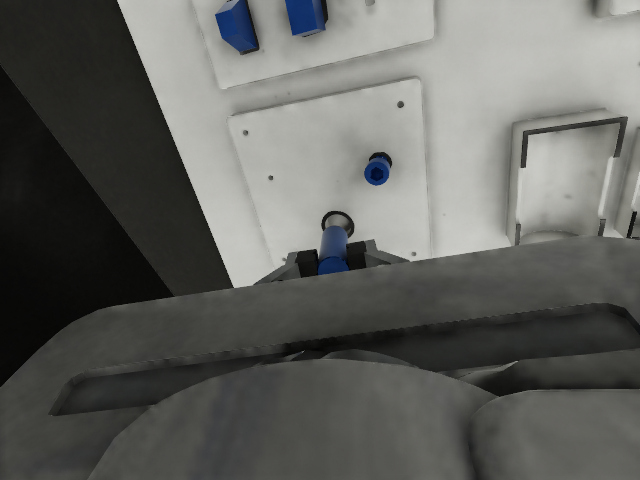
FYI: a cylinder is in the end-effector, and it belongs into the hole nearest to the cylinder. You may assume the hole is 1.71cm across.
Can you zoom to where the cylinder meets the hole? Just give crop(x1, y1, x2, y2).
crop(260, 170, 390, 300)
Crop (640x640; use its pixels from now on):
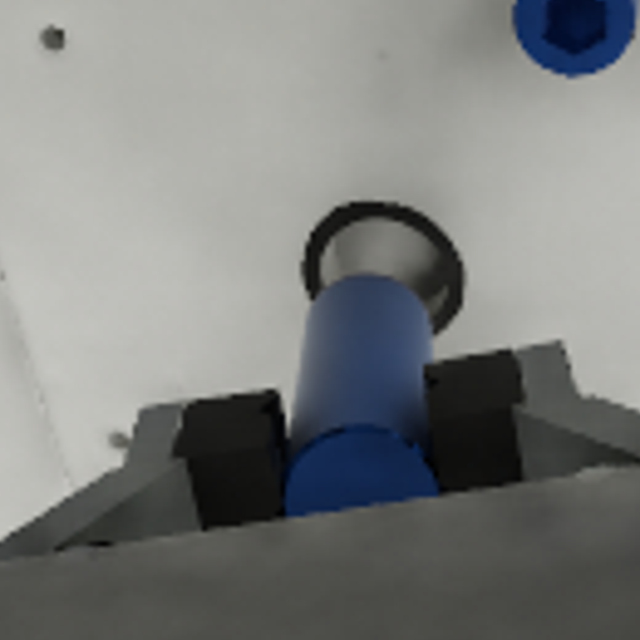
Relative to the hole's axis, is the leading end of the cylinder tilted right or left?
Left
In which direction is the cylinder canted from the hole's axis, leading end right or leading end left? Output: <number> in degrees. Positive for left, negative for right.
6.6
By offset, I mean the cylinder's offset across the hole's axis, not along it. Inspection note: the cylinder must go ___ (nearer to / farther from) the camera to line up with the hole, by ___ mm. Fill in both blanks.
Nearer to, 2.1 mm
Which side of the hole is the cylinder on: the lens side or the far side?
the far side
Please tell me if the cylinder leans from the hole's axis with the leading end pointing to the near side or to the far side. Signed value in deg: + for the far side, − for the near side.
14.7
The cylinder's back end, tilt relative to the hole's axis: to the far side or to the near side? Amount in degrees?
14.7° to the near side
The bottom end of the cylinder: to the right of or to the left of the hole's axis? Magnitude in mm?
0.9 mm right
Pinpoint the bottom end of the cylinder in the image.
(367, 332)
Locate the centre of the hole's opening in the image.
(383, 277)
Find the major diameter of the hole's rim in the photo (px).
130
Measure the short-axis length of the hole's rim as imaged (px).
112
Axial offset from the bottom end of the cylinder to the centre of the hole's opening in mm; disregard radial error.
10.6 mm
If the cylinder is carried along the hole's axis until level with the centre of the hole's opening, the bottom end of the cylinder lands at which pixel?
(384, 292)
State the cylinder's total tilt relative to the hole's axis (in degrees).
16.1
